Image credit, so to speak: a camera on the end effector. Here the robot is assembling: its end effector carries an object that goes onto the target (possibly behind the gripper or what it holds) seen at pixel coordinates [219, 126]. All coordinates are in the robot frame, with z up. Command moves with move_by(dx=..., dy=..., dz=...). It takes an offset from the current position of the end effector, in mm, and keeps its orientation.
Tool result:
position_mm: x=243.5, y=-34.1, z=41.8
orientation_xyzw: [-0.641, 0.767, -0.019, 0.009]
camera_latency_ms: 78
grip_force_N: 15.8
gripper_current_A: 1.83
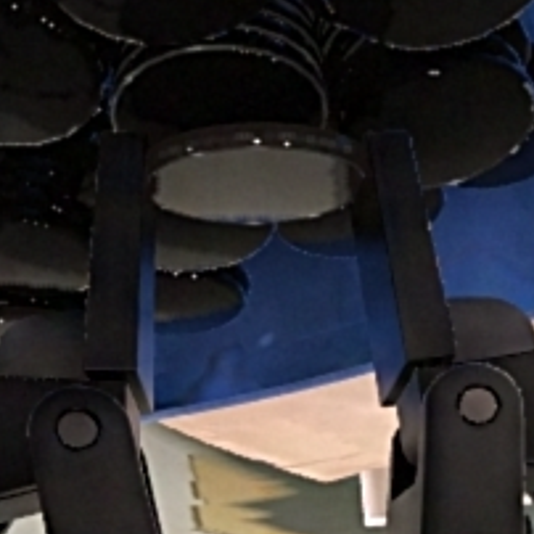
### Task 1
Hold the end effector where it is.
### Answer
move_by(dx=0.0, dy=0.0, dz=0.0)

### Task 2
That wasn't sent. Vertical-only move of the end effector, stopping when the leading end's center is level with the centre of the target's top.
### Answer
move_by(dx=0.0, dy=0.0, dz=-9.5)
